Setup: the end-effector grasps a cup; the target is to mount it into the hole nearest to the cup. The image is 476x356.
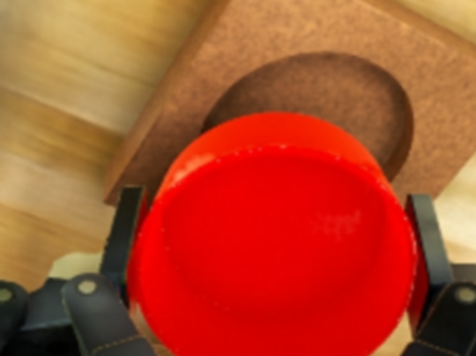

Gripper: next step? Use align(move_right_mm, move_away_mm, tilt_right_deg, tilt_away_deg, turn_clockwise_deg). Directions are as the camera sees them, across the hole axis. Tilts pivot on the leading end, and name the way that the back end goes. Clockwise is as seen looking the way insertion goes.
align(16.1, -0.5, 3, 20, 0)

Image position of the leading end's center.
(273, 222)

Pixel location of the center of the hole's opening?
(308, 147)

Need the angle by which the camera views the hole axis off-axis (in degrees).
39

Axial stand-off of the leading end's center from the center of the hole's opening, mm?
29.7 mm

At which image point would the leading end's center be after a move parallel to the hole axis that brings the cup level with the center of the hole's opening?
(261, 160)

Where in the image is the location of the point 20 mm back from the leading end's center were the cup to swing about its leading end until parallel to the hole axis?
(283, 270)
